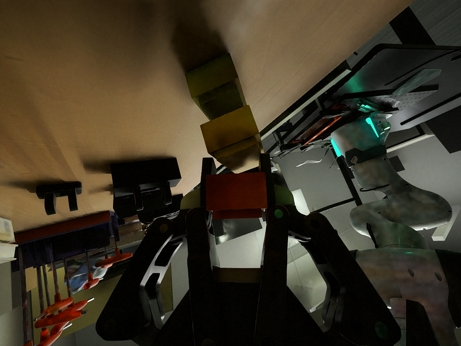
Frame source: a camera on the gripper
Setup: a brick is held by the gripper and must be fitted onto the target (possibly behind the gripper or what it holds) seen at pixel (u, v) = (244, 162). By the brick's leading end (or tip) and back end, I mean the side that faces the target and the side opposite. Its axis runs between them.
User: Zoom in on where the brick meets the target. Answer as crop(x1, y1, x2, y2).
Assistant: crop(120, 80, 280, 240)
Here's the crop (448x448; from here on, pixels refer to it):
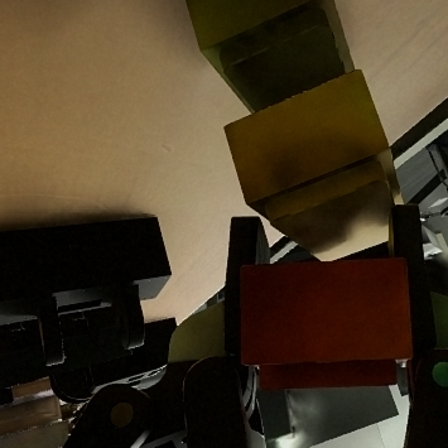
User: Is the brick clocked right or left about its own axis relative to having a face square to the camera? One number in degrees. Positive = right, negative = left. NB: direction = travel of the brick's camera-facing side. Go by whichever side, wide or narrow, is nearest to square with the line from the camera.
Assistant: -1
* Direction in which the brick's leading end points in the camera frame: [-0.03, -0.97, 0.22]
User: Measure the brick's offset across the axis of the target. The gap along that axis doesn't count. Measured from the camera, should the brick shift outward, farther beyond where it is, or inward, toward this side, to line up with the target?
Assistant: Outward
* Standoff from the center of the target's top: 13 mm
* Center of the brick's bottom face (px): (327, 288)
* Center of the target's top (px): (348, 230)
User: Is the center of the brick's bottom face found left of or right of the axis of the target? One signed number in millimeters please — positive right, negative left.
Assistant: -10
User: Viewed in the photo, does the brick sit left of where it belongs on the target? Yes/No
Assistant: Yes
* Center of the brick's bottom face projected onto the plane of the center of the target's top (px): (311, 240)
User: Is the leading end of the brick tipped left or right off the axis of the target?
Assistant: Right
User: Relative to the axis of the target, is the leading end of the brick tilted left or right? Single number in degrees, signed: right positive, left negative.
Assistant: +15
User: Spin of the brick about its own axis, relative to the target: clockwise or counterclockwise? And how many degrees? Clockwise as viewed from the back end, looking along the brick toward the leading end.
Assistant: 11° clockwise
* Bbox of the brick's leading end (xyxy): [240, 256, 406, 307]
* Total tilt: 15°
